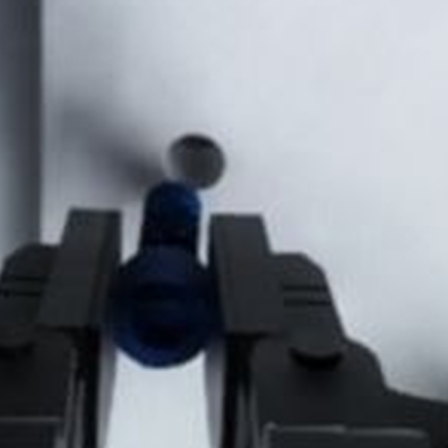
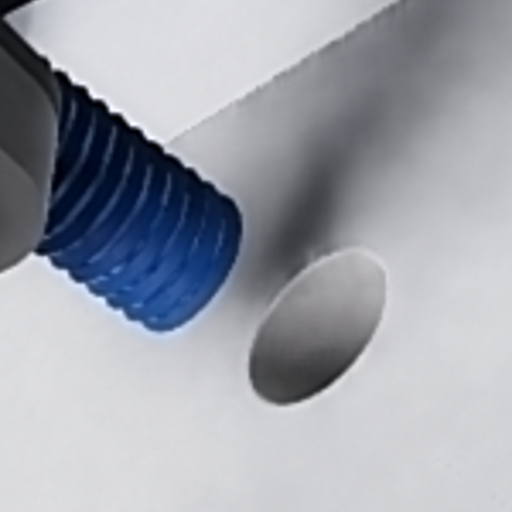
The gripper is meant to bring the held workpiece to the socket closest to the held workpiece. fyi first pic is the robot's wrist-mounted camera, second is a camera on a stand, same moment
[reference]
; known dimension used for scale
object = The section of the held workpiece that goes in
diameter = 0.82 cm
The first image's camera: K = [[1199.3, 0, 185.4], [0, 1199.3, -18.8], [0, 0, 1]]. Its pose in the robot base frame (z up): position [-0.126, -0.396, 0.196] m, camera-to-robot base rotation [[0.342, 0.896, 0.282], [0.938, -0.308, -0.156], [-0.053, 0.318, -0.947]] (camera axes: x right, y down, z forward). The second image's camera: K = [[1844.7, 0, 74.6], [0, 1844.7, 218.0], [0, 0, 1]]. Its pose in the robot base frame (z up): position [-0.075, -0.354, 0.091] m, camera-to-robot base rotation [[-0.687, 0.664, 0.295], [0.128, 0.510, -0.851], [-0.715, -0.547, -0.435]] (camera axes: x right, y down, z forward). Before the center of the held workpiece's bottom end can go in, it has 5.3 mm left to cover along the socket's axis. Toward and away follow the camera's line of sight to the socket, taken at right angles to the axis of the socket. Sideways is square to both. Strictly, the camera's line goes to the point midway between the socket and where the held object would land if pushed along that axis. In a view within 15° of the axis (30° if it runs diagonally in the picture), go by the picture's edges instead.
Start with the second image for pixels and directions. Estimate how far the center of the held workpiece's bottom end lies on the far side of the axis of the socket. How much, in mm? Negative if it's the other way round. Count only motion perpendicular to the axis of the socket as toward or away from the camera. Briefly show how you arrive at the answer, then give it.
The second image: leading end at (188, 265), socket at (314, 325)
The first image: leading end at (172, 205), socket at (193, 163)
Let g be the gap along the axis, d the offset away from the second image's camera, and s the offset downward in the second image
s ≈ 1.6 mm
In the second image it looks 7.0 mm out along the axis: 0.83 g + 0.55 d - 0.01 s = 7.0
In the first image it looks -2.4 mm across the axis (right is positive): -0.74 d + 0.67 s = -2.4
Solving: g = 5.3 mm, d = 4.7 mm
Answer: 4.7
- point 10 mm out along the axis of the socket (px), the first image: (190, 196)
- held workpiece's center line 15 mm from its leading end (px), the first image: (166, 264)
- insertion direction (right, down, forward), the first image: [0.05, -0.32, 0.95]
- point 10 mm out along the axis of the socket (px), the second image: (178, 217)
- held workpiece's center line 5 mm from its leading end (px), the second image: (119, 214)
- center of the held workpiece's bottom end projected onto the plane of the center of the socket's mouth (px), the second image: (256, 318)
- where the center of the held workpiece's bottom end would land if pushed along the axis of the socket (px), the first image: (175, 187)
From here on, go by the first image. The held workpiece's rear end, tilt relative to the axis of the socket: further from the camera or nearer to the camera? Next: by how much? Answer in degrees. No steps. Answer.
1° further
